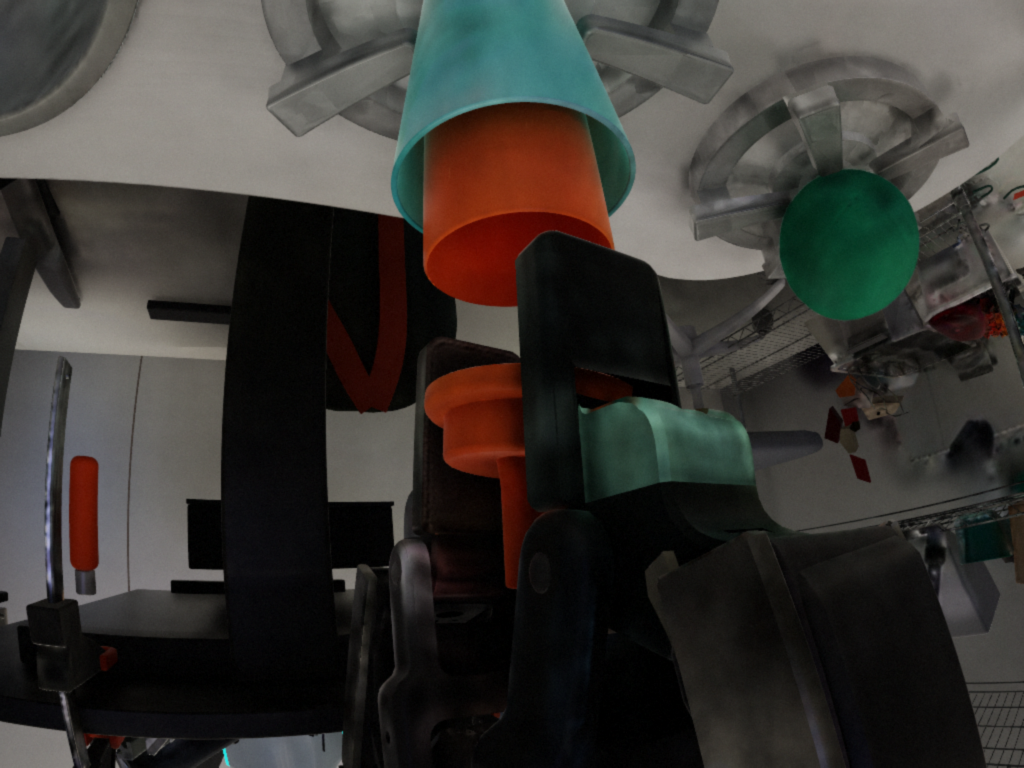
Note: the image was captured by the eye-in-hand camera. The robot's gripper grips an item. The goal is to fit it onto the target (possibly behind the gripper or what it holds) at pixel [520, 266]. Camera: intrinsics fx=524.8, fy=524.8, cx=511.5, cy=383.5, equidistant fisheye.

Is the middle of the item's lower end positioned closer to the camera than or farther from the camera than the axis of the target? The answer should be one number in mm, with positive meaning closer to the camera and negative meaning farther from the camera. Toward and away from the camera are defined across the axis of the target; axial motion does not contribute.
+0.3

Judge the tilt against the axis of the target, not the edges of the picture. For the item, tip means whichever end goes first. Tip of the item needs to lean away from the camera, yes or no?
No

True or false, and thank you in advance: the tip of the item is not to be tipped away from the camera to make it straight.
True

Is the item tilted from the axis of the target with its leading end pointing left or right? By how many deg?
Right, 8.1°

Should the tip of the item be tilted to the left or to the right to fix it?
The tip should be tilted to the left.

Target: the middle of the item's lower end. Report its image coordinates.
(533,402)

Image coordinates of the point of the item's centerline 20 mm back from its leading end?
(528,525)

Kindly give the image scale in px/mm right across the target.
5.5

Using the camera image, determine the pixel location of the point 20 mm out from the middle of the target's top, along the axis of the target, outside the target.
(531,368)

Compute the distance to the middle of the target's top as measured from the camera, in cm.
9.7 cm

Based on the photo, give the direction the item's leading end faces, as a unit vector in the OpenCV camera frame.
[0.05, -0.94, 0.33]

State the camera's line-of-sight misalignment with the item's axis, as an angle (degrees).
72.5°

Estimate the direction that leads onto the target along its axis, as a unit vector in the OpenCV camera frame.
[-0.09, -0.95, 0.30]

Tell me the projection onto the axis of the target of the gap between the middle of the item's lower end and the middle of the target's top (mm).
26.0 mm

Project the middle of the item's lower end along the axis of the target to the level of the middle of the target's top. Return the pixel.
(518,265)
